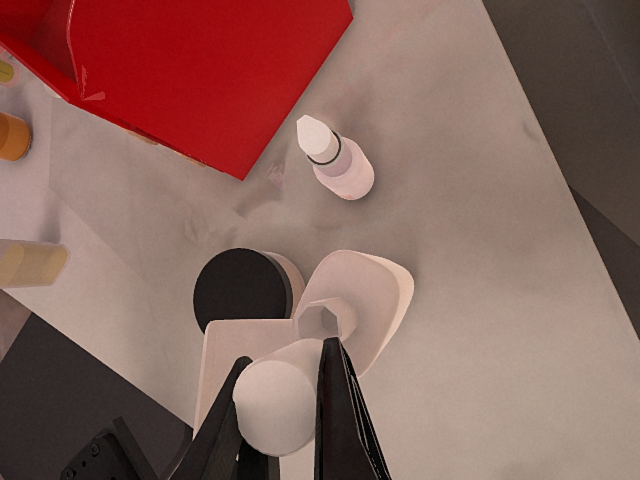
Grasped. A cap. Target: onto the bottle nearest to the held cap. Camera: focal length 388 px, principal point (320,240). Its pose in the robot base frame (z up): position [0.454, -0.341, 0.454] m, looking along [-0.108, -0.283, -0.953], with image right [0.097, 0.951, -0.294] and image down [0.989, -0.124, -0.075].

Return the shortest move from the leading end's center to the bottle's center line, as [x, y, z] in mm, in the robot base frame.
[-14.4, -2.6, 0.0]

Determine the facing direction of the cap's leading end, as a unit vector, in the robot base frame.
[0.05, -0.06, -1.00]

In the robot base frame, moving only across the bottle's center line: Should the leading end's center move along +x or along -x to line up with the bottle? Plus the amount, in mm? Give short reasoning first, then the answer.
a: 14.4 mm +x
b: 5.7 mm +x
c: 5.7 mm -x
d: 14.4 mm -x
Move right ≈ -4.1 mm, along [0.10, 0.99, 0.00]
Move down in the image ≈ -14.1 mm, along [0.99, -0.10, 0.00]
x: -4.1 × 0.1 + -14.1 × 0.99 = -14.4 mm
Answer: d

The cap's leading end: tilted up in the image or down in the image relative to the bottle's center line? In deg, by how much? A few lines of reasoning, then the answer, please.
Leading end at (311,376)
30 mm back along its center line: (282,400)
If it were straight, that would be at (276,405)
The difference has a component of 5.9 px up in the image
At about 3.79 px/mm, that's 5.9 / 3.79 = 1.6 mm
Its rear end leans asin(1.6 / 30) = 3° that way, so its leading end points down in the image
Answer: down, 3 deg

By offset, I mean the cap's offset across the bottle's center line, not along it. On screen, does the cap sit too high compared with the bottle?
No

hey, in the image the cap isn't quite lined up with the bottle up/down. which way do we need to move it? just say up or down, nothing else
up

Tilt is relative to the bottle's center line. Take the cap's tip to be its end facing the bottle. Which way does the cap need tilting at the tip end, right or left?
Right

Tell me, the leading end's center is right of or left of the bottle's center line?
right

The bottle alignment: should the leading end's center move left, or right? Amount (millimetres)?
left, 4.1 mm

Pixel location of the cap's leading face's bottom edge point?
(310,416)

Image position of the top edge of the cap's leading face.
(311,338)

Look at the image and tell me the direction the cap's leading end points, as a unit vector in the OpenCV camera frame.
[0.24, 0.13, 0.96]

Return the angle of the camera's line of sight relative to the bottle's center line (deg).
19 deg

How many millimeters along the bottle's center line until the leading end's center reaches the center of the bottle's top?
20.3 mm

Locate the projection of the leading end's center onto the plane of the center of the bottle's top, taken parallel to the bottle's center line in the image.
(327,363)

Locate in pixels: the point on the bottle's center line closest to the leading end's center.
(300,334)

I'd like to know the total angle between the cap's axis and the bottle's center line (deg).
4 deg
